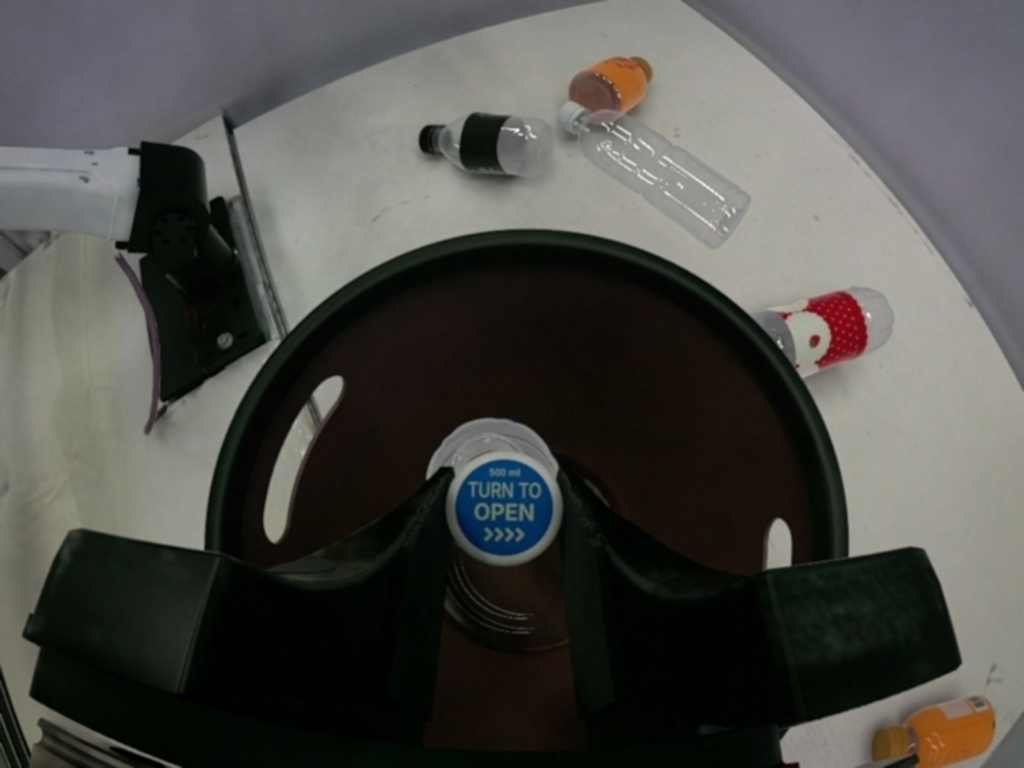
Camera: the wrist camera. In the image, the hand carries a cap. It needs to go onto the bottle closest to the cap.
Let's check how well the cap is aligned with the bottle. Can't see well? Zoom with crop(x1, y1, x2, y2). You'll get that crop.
crop(360, 370, 670, 680)
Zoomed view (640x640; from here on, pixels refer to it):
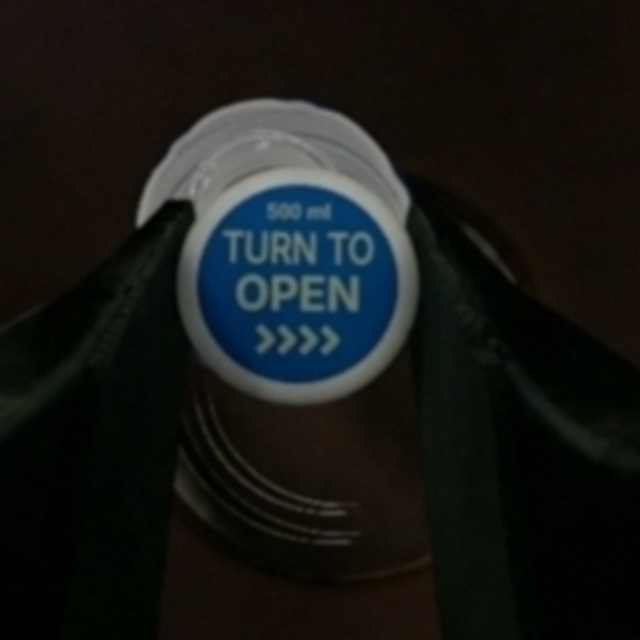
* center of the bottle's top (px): (262, 199)
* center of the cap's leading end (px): (300, 291)
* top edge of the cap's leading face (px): (300, 180)
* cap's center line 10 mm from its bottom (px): (298, 286)
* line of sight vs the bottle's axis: 11 degrees
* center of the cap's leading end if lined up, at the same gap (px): (248, 161)
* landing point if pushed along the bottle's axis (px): (305, 308)
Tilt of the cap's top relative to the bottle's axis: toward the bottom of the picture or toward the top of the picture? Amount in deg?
1 degree down
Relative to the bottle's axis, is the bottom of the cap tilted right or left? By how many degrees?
0 degrees
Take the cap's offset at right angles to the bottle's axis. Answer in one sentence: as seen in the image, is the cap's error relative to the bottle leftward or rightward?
Its error is rightward.
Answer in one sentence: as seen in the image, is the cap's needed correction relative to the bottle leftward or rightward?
Its needed correction is leftward.
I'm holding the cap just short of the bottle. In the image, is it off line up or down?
down
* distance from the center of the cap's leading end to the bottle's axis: 1.96 cm
